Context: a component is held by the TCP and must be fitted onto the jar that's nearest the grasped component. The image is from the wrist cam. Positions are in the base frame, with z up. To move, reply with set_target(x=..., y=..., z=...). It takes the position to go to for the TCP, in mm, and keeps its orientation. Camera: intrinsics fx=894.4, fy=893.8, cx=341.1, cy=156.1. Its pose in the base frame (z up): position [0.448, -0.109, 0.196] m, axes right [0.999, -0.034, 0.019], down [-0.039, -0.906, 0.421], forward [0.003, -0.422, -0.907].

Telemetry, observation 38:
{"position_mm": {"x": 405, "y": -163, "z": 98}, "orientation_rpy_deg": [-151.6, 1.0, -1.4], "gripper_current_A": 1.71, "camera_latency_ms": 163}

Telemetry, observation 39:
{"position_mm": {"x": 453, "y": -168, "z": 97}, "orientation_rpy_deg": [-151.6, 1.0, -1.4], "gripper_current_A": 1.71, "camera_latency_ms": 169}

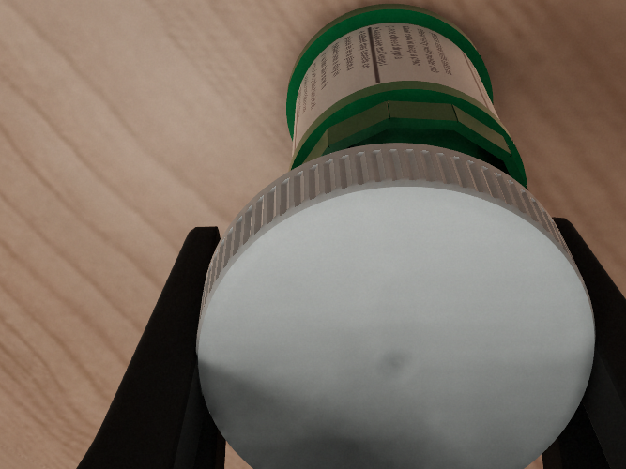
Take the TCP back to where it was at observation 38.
set_target(x=405, y=-163, z=98)
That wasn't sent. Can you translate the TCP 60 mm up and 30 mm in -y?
set_target(x=453, y=-198, z=157)
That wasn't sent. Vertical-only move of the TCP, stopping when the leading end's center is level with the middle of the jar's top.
set_target(x=453, y=-168, z=69)
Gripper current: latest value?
1.71 A
